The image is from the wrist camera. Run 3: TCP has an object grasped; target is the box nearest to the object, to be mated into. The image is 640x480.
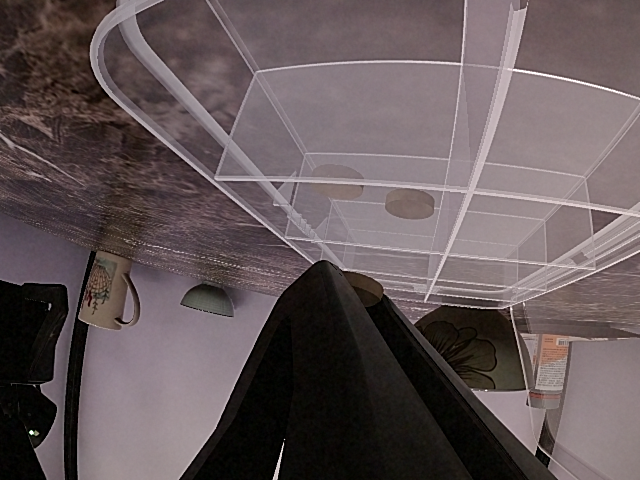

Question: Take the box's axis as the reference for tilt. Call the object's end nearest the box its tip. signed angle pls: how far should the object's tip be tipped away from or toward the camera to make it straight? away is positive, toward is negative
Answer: -13°
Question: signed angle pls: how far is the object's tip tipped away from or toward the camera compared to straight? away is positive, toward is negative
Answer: +13°
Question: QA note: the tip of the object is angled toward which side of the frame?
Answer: Right
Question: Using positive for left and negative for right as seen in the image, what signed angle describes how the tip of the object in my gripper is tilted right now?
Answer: -5°
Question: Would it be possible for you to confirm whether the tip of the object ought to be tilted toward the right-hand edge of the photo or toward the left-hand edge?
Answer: It ought to be tilted toward the left-hand edge.
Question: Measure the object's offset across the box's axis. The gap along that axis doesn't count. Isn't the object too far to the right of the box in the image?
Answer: No
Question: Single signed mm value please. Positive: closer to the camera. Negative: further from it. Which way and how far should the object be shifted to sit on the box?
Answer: -2.7
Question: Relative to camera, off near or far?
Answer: Near
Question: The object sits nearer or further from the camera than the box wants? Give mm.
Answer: Nearer, 2.7 mm.
